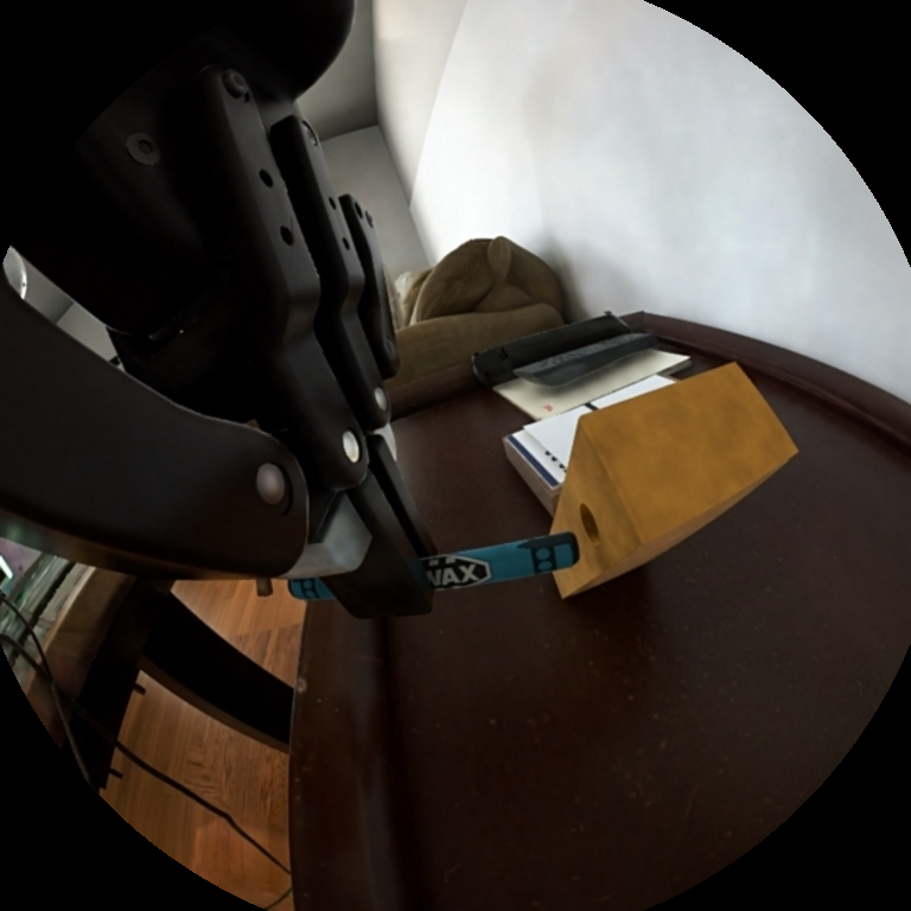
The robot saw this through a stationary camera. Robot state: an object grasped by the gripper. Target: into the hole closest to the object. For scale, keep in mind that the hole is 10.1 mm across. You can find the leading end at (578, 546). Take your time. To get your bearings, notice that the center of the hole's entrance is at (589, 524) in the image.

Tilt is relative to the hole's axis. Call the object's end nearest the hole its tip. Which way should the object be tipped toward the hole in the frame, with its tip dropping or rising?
rising

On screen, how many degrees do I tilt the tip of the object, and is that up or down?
8.9°, up

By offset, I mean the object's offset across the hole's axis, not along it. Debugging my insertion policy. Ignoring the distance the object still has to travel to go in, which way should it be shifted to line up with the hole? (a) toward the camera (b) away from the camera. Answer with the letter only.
a

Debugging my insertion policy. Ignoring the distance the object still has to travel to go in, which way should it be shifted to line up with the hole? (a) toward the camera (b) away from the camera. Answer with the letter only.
a

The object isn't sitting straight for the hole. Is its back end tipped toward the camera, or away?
Away
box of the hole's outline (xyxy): [579, 503, 599, 545]
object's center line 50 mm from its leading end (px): (373, 579)
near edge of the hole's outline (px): (595, 521)
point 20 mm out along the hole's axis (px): (505, 556)
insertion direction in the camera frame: [0.95, -0.33, -0.02]
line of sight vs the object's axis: 82.8°
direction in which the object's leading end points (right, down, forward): [0.96, -0.22, -0.17]

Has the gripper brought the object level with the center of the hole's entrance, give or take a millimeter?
no
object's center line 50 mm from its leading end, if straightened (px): (370, 612)
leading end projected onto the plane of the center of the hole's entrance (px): (593, 540)
